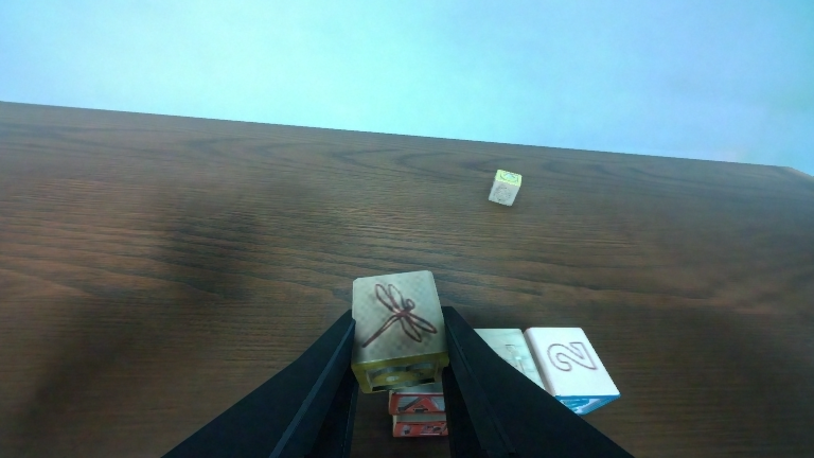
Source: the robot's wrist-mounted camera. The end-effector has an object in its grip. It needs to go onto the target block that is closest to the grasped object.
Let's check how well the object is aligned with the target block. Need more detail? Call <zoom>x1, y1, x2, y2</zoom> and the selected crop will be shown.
<zoom>330, 238, 550, 458</zoom>
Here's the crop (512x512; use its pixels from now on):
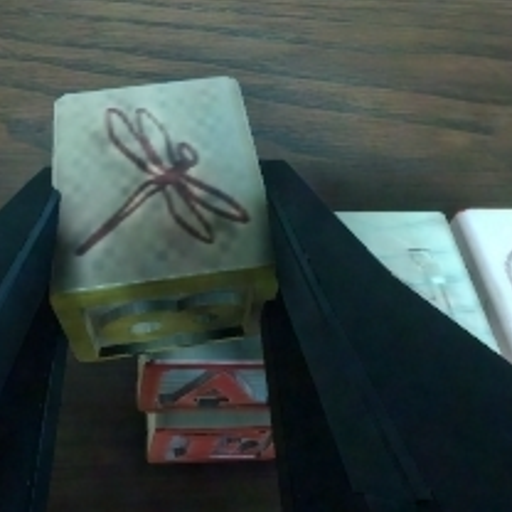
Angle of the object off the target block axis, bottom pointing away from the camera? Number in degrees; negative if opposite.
4
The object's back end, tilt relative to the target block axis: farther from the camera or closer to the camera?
closer
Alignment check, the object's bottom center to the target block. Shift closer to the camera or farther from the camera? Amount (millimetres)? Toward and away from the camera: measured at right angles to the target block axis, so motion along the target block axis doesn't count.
4.1 mm farther
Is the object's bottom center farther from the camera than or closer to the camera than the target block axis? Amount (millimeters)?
4.1 mm closer
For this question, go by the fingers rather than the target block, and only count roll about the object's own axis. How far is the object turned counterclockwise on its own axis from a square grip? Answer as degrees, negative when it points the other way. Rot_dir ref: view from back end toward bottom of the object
7
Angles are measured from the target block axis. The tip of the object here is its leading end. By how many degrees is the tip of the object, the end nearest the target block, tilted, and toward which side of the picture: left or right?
5° to the right
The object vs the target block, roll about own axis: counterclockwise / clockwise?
counterclockwise
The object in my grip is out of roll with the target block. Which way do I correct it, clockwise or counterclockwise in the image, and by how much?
Clockwise, by 6°.
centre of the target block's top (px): (226,272)
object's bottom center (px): (163,254)
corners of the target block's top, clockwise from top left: (149,194), (288,198), (317,365), (147,364)
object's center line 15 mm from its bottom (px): (160,216)
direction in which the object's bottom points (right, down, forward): [0.01, 0.72, 0.69]
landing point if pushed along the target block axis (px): (159,273)
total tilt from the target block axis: 7°
